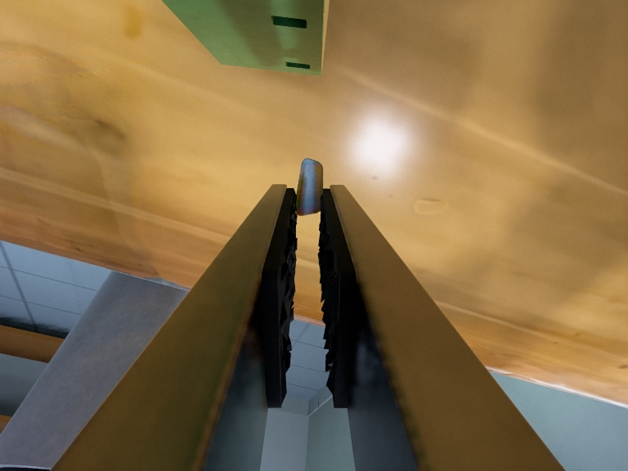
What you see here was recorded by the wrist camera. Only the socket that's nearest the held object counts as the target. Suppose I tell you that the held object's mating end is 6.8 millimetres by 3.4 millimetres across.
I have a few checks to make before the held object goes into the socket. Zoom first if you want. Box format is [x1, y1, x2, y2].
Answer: [140, 0, 480, 340]
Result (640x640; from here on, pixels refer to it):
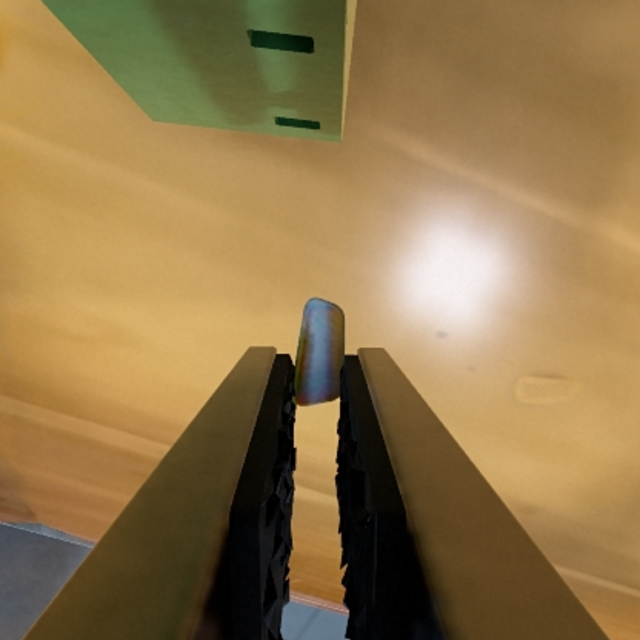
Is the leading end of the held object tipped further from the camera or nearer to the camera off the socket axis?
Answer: further
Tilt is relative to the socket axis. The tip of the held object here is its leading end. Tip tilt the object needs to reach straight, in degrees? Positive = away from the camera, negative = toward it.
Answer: -7°
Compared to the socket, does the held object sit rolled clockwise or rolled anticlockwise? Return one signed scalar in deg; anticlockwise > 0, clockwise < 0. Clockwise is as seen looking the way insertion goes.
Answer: -8
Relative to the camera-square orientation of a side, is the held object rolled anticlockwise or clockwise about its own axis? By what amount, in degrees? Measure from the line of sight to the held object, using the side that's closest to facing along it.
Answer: clockwise, 7°
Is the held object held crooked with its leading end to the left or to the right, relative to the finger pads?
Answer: right
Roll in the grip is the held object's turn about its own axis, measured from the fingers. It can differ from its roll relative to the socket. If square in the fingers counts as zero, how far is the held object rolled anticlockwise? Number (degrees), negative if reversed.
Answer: -7
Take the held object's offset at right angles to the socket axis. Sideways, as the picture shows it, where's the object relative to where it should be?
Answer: Too far right
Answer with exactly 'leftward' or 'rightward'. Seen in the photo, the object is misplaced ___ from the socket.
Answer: rightward
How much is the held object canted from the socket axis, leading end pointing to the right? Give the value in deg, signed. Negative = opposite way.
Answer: 0
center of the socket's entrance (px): (281, 41)
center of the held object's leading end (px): (324, 299)
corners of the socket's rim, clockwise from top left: (245, 29), (313, 36), (314, 54), (251, 46)
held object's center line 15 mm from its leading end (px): (313, 405)
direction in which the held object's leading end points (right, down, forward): [0.11, -0.99, -0.08]
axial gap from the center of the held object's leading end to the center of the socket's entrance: 31 mm
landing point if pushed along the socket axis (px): (350, 51)
